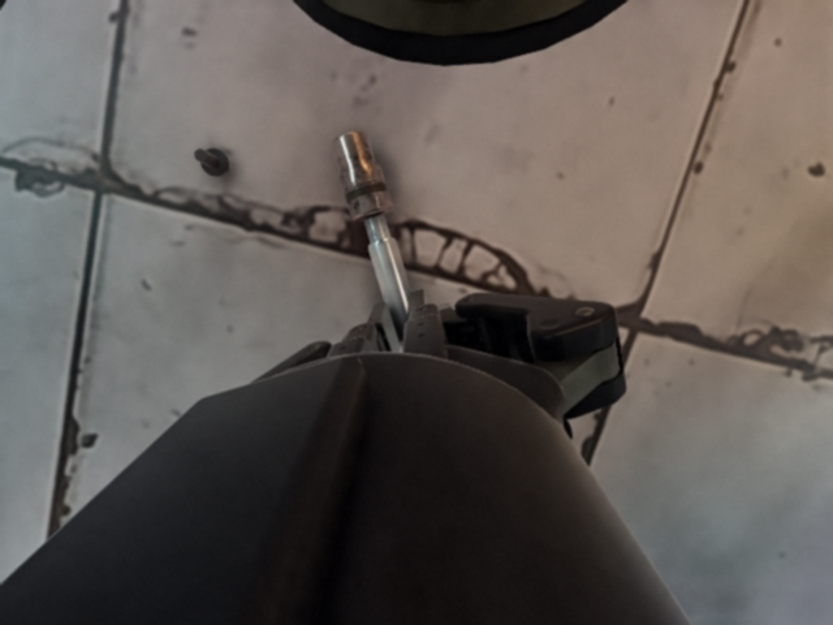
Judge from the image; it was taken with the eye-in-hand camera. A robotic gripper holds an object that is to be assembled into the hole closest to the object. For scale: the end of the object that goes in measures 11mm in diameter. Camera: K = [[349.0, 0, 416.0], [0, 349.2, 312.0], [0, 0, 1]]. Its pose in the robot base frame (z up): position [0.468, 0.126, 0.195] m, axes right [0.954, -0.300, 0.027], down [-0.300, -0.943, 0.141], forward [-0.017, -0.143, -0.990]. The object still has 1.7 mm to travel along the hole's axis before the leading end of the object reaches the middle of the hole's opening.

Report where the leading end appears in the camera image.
(374, 219)
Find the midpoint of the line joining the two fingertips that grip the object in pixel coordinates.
(404, 313)
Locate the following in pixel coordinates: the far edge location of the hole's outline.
(374, 217)
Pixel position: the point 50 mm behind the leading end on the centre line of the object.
(402, 311)
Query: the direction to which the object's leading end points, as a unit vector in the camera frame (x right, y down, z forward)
[-0.29, -0.95, -0.06]
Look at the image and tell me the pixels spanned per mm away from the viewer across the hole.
0.3
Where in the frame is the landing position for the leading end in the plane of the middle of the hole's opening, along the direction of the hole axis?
(373, 216)
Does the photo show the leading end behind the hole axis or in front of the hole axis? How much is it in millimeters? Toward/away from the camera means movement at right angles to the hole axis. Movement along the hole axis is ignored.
Can't tell exactly from this view: somewhere between 8.0 mm in front and 10.0 mm behind. A closer look or another angle would help.
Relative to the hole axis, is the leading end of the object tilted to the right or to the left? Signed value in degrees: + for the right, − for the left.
0.9
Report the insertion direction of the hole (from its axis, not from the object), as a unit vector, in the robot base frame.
[0.00, 1.00, 0.00]
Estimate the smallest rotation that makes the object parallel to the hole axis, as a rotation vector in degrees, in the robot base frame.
[4, 0, 1]
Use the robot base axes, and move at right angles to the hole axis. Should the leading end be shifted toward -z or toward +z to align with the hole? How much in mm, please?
Can't tell exactly from this view: somewhere between 10.0 mm -z and 7.0 mm +z. I'd look again from closer, or from another side.
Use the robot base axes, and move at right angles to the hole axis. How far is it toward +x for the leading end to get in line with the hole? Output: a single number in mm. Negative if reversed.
0.3
